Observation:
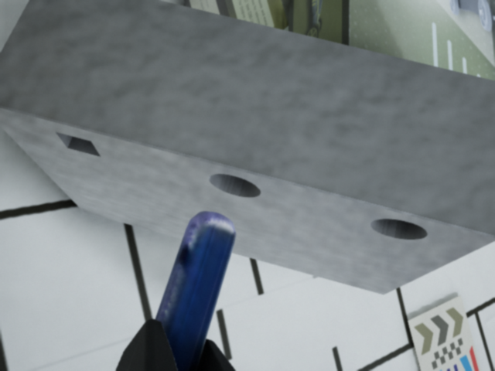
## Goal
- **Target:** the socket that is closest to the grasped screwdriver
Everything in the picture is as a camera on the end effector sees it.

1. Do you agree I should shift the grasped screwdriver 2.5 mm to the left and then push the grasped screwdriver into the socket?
Not yet. That move goes the wrong way. Tilt the grasped screwdriver's back end 4° away from the viewer, pivoting on its leading end. Shift the grasped screwdriver 2.5 mm to the right. Then push it straight in.
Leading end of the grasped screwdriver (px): [216, 216]
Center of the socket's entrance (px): [234, 186]
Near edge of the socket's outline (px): [237, 177]
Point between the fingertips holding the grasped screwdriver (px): [170, 344]
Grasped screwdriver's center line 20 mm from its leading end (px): [195, 281]
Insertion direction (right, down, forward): [0.26, -0.90, 0.35]
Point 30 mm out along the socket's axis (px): [205, 282]
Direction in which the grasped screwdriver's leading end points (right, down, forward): [0.26, -0.87, 0.42]
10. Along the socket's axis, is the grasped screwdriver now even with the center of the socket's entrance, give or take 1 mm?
No
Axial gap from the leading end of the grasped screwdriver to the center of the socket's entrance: 10.5 mm
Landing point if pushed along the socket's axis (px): [226, 183]
